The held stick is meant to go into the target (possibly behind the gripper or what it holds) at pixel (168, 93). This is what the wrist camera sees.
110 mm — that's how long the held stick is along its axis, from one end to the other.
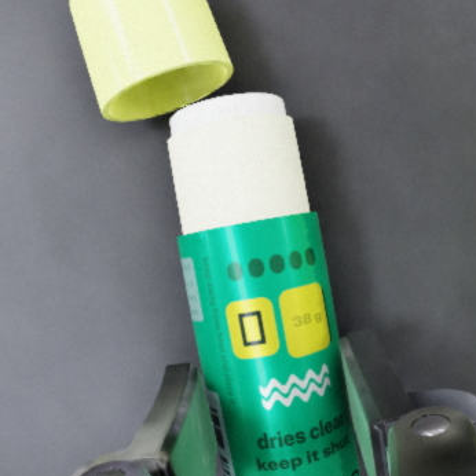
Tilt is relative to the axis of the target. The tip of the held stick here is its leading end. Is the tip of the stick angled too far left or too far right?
Too far right

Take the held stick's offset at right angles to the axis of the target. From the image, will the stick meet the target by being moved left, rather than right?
Yes

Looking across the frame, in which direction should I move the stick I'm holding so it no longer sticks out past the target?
To the left.

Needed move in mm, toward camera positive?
-1.8 mm

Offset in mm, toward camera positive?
1.8 mm
